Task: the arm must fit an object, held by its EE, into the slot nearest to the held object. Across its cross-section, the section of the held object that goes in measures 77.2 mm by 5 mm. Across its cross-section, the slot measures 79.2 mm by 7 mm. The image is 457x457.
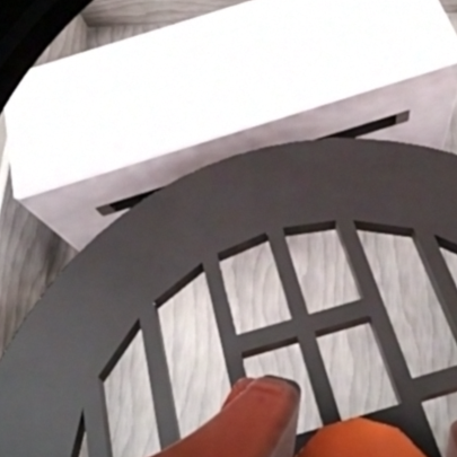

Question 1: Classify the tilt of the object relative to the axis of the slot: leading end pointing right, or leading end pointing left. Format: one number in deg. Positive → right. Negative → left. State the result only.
0

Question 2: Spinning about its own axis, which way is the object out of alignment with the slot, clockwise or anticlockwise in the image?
It's out clockwise.

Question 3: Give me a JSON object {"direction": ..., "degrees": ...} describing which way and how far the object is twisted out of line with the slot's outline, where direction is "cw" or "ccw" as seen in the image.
{"direction": "cw", "degrees": 4}

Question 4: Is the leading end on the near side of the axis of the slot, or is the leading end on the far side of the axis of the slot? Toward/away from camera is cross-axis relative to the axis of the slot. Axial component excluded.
near side

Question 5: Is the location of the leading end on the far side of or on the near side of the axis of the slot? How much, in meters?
near side, 0.0220 m

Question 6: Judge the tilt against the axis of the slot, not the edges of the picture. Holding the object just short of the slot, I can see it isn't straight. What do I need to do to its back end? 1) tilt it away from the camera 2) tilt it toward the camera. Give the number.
1

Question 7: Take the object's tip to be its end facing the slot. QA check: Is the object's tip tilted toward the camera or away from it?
The tip is tilted 6° away from the camera.
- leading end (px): (251, 155)
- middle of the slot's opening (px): (254, 163)
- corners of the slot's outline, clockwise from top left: (108, 203), (396, 113), (395, 124), (115, 212)
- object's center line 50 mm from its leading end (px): (317, 374)
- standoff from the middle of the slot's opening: 0.0068 m
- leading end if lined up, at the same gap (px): (261, 186)
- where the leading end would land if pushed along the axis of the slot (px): (243, 130)
